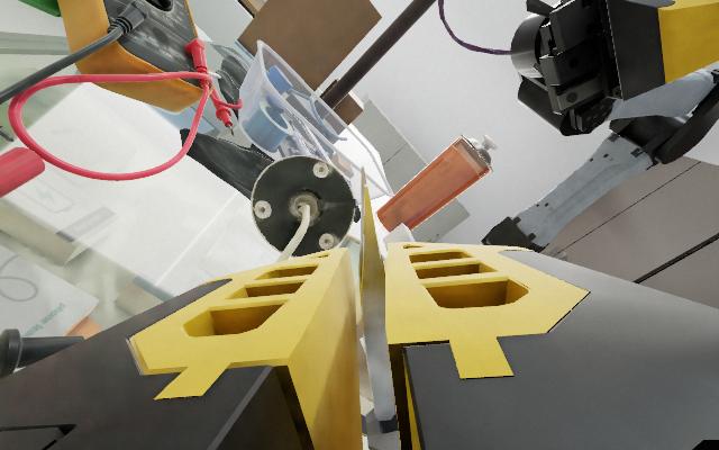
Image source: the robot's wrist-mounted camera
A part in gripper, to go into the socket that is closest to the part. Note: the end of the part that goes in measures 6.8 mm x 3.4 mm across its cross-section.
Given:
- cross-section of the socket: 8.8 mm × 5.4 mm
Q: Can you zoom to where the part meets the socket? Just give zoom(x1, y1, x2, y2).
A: zoom(310, 320, 440, 450)
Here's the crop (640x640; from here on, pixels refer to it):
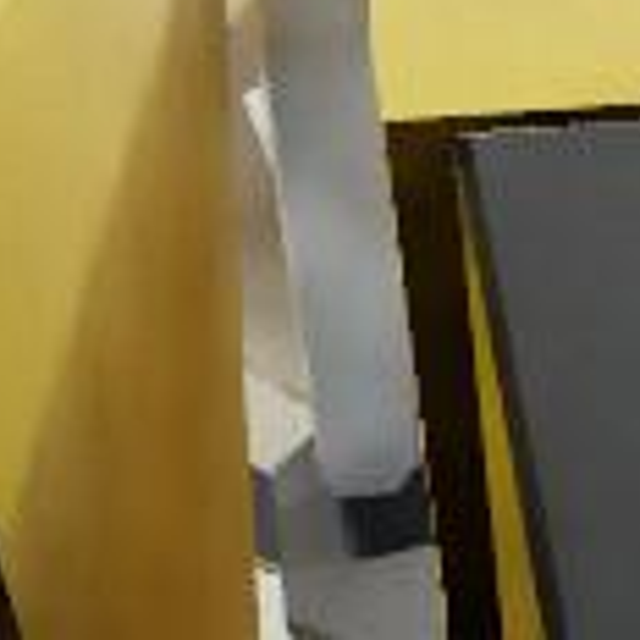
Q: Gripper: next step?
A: Swing the part's back end 9° left and 8° away from the camera, pivoting on its leading end. Move the part 0.16 cm right and 0.20 cm towards the camera. Then slide it straight in.
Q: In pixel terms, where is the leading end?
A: (366, 474)
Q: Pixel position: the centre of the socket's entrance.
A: (404, 509)
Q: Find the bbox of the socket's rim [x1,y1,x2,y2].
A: [336, 455, 475, 565]
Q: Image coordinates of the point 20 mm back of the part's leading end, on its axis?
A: (349, 288)
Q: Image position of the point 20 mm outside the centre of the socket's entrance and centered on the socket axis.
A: (331, 308)
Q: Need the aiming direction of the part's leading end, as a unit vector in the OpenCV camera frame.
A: [0.09, 0.87, 0.48]
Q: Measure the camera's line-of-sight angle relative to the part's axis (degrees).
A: 29
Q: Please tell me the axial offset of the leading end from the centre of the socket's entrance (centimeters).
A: 0.20
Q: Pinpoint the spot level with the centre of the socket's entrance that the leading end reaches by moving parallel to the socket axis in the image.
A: (373, 493)
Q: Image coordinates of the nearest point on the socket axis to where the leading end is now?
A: (397, 489)
